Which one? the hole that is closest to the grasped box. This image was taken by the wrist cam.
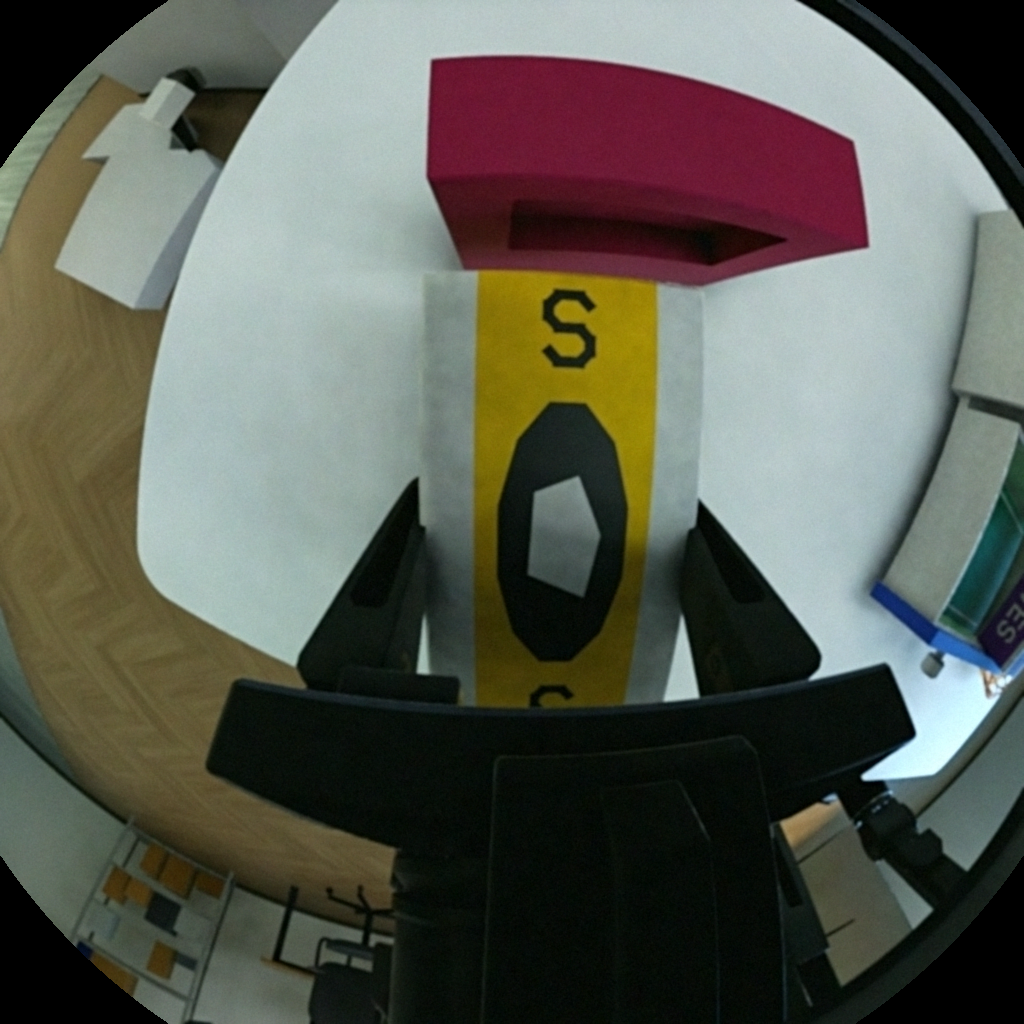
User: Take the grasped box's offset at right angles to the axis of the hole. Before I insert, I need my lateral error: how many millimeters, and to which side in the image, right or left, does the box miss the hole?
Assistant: 22.3 mm, left
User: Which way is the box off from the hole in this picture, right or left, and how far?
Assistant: Left, 22.3 mm
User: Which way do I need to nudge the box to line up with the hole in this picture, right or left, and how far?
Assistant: Right, 22.3 mm
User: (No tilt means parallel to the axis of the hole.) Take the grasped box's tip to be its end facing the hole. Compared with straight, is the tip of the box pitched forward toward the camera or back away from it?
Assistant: The tip is pitched back away from the camera.
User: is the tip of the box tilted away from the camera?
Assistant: yes
